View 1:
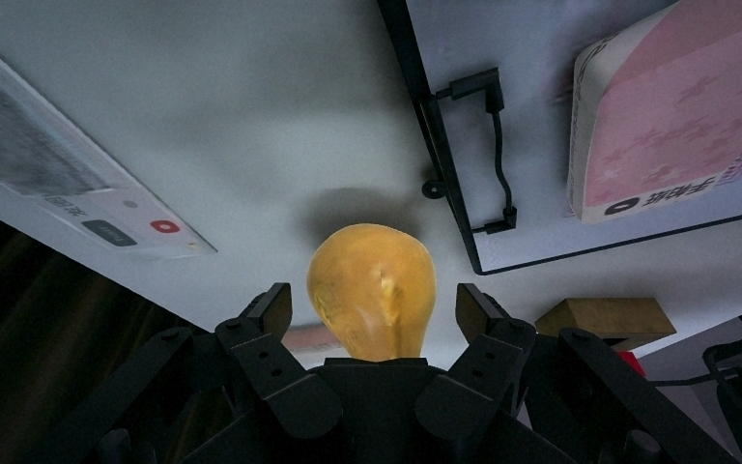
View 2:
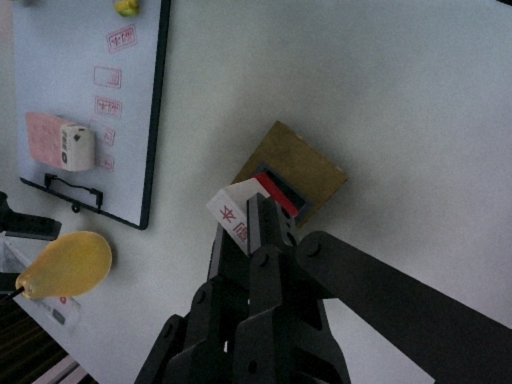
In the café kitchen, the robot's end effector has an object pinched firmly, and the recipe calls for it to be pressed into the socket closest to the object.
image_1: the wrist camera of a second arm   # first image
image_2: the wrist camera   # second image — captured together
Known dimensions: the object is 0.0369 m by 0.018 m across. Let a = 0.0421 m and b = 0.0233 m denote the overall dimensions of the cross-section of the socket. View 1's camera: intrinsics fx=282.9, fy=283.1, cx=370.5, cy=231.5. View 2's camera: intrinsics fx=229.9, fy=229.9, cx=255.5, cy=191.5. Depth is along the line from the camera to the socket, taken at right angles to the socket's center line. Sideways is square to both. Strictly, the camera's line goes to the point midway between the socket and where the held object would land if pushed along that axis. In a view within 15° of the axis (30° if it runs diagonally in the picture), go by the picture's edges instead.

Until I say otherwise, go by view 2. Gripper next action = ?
Twist the object 8 degrees counterclockwise, as seen from its back end. Then slide it straight in.
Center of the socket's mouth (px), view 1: (602, 344)
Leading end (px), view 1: (608, 357)
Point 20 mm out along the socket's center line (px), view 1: (613, 366)
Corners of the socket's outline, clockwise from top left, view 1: (578, 350), (604, 338), (629, 338), (600, 350)
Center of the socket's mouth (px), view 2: (276, 196)
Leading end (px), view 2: (272, 199)
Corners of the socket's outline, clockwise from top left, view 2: (265, 166), (307, 203), (288, 224), (247, 189)
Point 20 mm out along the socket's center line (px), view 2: (269, 201)
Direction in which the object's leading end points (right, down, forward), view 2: [0.34, -0.14, 0.93]
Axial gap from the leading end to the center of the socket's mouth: 11 mm
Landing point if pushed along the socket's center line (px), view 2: (276, 196)
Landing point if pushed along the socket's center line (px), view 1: (602, 344)
